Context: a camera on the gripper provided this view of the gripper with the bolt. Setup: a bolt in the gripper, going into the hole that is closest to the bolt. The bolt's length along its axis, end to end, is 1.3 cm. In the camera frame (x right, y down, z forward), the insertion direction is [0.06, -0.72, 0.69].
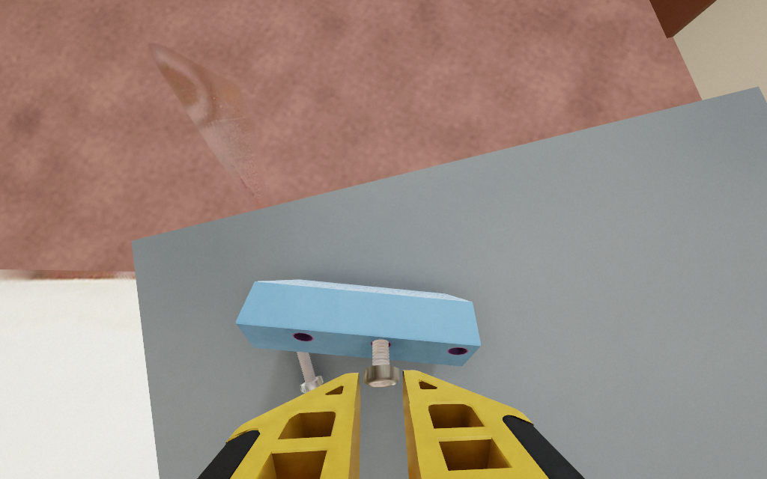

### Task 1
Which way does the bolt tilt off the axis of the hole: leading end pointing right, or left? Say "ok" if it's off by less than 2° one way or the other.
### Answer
Left
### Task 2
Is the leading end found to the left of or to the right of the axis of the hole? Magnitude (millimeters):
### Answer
0.2 mm left
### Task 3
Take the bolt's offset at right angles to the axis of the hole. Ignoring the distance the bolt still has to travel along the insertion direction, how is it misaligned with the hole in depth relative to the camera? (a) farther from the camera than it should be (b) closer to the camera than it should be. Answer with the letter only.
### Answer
b
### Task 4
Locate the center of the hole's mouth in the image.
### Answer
[380, 344]
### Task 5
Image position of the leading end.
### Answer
[380, 342]
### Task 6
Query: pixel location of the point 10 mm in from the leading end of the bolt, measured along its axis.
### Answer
[381, 373]
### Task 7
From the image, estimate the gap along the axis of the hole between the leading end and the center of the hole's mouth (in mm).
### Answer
0.4
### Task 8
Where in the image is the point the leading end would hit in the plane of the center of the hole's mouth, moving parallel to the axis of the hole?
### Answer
[380, 341]
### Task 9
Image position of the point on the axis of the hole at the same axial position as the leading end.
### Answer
[380, 345]
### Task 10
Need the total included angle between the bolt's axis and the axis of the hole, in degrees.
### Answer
5
